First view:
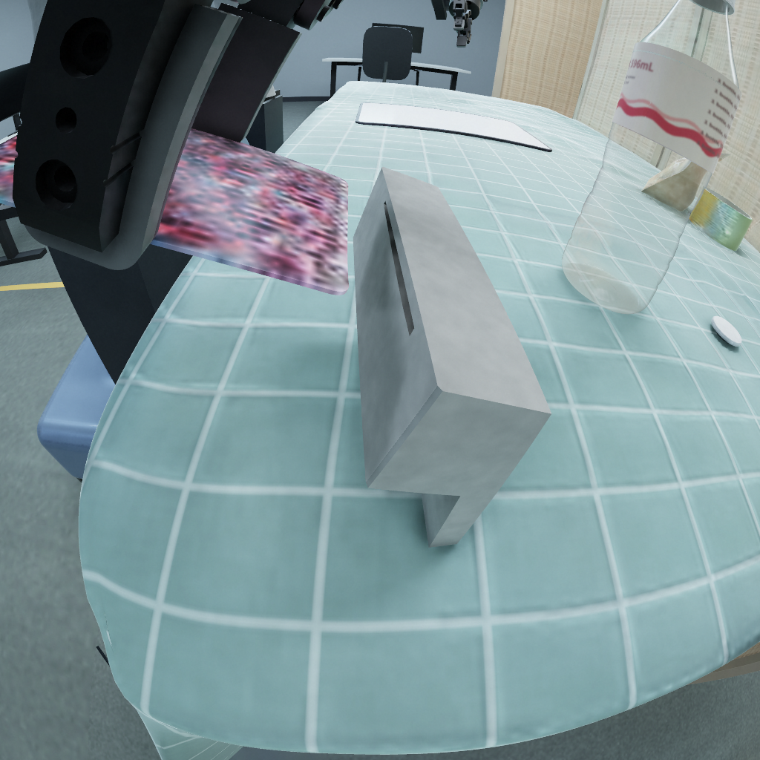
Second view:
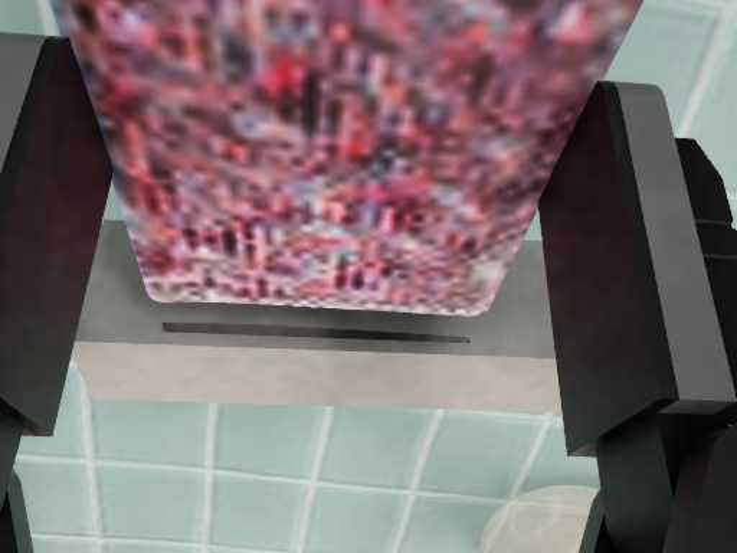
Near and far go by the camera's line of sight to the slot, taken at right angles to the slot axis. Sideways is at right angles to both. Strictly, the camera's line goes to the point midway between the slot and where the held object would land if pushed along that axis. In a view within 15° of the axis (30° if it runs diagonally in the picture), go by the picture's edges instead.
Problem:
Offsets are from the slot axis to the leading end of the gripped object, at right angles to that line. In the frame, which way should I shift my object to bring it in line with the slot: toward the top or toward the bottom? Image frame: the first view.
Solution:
bottom
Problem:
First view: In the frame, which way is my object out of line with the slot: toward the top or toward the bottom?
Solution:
top
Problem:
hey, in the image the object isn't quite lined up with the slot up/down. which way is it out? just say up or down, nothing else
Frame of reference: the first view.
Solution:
up
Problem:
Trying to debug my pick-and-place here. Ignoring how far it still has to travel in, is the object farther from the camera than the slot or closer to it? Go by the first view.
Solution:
Closer
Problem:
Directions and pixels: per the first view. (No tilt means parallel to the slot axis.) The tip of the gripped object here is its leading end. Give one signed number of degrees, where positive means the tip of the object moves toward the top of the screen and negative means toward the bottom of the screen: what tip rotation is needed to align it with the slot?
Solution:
5
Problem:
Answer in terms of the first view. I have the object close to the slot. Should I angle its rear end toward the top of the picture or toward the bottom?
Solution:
Bottom
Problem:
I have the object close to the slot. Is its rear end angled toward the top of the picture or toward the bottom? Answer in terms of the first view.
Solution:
Top
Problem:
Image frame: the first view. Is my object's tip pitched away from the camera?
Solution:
Yes.
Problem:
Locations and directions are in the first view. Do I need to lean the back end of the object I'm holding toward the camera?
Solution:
No.
